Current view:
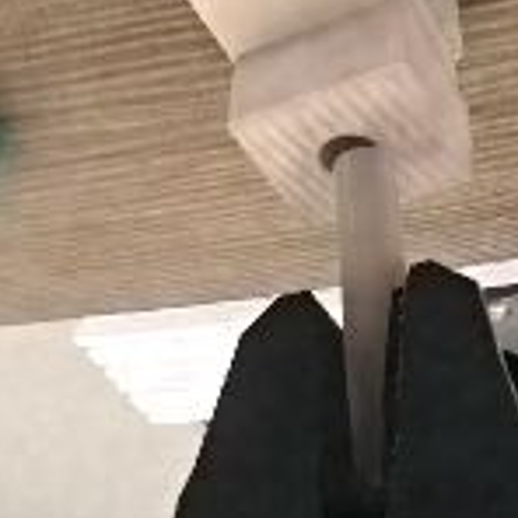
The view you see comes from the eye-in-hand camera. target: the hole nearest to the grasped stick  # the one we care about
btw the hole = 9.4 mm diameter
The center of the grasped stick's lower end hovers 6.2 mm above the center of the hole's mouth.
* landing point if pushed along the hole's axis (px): [363, 133]
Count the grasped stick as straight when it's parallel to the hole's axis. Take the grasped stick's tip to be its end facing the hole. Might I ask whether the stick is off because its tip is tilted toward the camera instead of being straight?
Yes
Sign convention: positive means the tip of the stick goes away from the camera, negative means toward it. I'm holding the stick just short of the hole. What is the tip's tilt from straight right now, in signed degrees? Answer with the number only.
-7
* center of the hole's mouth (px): [349, 157]
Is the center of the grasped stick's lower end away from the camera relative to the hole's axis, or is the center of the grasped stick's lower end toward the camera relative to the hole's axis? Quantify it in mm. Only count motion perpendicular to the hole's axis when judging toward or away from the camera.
toward, 5.6 mm
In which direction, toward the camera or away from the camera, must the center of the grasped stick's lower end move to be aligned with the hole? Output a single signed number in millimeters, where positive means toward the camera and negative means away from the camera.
-5.6
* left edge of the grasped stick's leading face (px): [333, 164]
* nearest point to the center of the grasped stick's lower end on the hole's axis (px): [349, 187]
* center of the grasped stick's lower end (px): [364, 163]
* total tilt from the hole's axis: 7 degrees
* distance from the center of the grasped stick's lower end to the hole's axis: 6.0 mm
